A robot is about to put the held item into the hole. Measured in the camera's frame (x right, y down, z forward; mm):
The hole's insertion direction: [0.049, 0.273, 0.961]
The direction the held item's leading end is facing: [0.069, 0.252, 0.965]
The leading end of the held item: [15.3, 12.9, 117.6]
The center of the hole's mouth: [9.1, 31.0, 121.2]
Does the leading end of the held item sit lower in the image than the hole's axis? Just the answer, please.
No

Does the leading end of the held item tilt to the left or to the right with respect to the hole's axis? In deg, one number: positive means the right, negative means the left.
1

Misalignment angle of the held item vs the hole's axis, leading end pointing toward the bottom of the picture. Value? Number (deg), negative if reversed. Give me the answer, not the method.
-1

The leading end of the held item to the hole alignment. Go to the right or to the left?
Left
